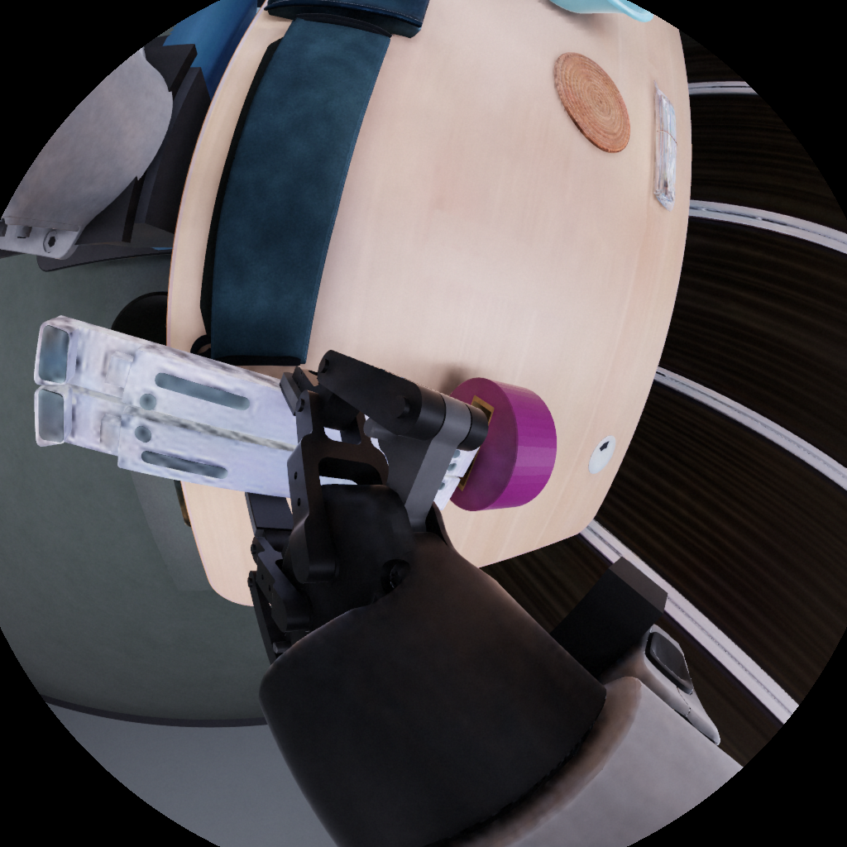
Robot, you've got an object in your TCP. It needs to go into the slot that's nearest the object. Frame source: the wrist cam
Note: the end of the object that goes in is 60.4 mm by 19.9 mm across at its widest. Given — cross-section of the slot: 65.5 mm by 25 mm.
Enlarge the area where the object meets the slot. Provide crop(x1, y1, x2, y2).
crop(130, 240, 610, 720)
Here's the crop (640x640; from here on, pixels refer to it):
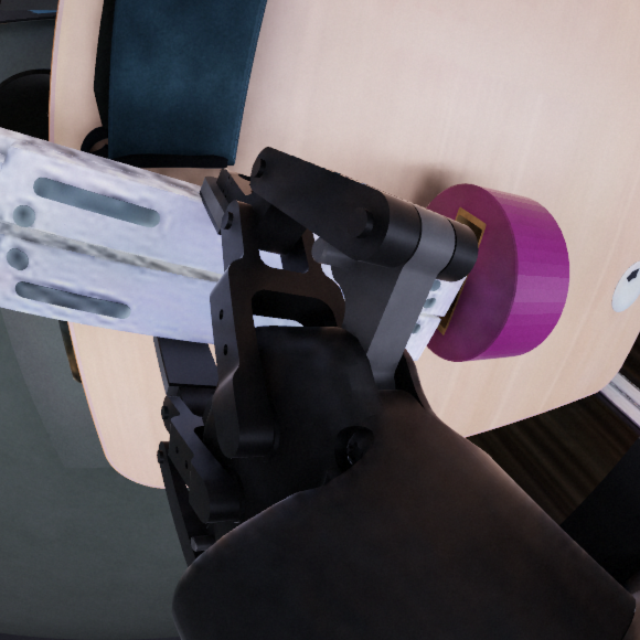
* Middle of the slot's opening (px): (452, 272)
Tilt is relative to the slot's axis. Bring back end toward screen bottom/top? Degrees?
Toward screen bottom, 7°
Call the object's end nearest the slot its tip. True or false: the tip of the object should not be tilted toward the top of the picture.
False
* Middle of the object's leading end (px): (432, 310)
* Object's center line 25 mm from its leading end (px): (402, 306)
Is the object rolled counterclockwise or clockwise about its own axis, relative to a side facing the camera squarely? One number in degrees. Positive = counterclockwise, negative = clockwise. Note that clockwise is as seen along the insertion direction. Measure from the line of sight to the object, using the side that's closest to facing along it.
-27
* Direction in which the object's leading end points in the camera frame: [0.72, 0.21, 0.66]
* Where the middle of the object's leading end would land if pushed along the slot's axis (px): (447, 311)
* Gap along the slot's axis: 11.0 mm
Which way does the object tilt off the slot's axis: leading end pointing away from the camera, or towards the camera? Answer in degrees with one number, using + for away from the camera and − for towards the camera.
13
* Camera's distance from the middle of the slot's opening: 25.9 cm
